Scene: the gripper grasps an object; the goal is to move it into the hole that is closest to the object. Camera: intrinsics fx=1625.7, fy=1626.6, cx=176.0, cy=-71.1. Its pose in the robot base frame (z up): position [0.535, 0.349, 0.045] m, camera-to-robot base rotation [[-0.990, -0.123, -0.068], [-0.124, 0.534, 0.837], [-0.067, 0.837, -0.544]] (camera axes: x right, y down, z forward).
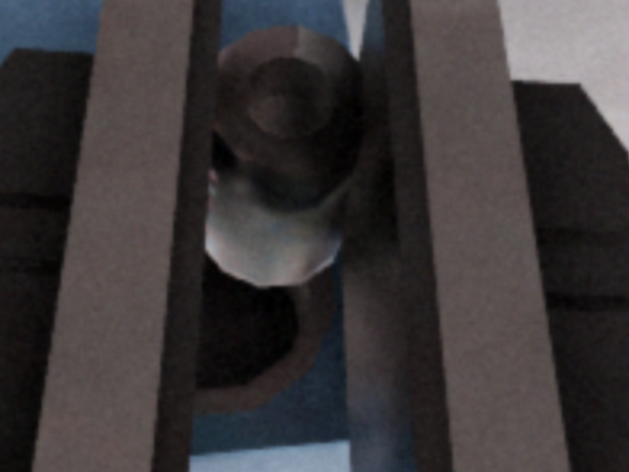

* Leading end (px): (269, 225)
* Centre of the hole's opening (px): (205, 287)
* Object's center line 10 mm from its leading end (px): (280, 154)
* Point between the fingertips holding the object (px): (285, 165)
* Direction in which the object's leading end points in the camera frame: [-0.02, 0.60, 0.80]
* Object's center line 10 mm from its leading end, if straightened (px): (275, 163)
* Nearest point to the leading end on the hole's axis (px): (205, 278)
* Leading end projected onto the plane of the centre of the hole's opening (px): (268, 234)

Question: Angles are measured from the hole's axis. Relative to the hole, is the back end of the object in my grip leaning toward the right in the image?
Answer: Yes

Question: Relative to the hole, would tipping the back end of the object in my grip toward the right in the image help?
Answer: No

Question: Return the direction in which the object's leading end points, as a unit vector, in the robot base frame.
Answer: [-0.10, 0.99, 0.07]

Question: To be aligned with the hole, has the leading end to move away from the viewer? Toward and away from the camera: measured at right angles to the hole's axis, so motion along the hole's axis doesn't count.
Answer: No

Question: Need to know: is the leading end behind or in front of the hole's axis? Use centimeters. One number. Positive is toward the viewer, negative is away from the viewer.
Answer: -0.4

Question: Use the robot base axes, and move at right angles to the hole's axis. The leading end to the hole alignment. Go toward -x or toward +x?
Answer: +x

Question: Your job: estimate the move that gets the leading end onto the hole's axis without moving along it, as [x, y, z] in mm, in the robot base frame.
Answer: [4.1, 0.5, 4.1]

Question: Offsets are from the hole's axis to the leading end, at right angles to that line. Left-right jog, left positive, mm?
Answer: 4 mm

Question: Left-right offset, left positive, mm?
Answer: -4 mm

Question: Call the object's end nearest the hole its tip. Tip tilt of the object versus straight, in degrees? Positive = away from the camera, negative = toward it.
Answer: -4°

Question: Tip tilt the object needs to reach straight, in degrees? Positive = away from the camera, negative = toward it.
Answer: +4°
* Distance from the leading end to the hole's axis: 0.6 cm
